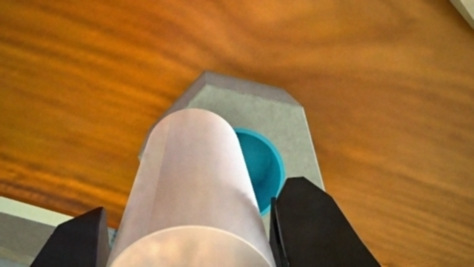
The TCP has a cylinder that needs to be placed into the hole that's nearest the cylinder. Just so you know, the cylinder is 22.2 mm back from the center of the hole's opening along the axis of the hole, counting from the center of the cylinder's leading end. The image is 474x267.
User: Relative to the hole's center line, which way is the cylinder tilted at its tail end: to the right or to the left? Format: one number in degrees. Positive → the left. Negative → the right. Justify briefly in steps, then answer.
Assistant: Leading end at [193, 154]
50 mm back along its center line: [192, 216]
If it were straight, that would be at [191, 212]
The difference has a component of 0.5 px to the right
At about 4.44 px/mm, that's 0.5 / 4.44 = 0.1 mm
Its tail end leans asin(0.1 / 50) = 0° that way
=> 0
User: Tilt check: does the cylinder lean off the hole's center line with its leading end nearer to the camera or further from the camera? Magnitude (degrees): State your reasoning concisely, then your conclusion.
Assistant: If it were straight, the cylinder would be seen about 15° from end-on
It's seen about 16° from end-on
Its tail end leans 16 - 15 = 1° further from the camera, so its leading end points nearer to the camera
=> Nearer, 1°
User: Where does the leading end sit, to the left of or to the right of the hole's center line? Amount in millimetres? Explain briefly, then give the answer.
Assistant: Leading end at [193, 154], hole at [234, 177]
Gap along the axis ≈ 22.2 mm
Pushed straight in, it lands at [194, 138]
Its miss has a component of 35.9 px to the left
Scale that way ≈ 2.77 px/mm
Offset = 35.9 / 2.77 = 13.0 mm
=> Left, 13.0 mm
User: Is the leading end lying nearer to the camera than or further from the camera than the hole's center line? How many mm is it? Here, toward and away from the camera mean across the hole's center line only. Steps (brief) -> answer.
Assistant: Leading end at [193, 154], hole at [234, 177]
Gap along the axis ≈ 22.2 mm
Pushed straight in, it lands at [194, 138]
Its miss has a component of 43.9 px nearer to the camera
Scale that way ≈ 2.67 px/mm
Offset = 43.9 / 2.67 = 16.4 mm
=> Nearer, 16.4 mm
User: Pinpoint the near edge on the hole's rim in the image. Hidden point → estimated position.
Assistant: [229, 132]
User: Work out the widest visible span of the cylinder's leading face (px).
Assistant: 94 px
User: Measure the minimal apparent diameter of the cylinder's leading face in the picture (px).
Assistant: 90 px
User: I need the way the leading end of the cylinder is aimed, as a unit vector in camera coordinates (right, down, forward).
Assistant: [-0.07, -0.25, 0.97]
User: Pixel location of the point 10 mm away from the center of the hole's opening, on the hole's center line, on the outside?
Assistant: [236, 186]
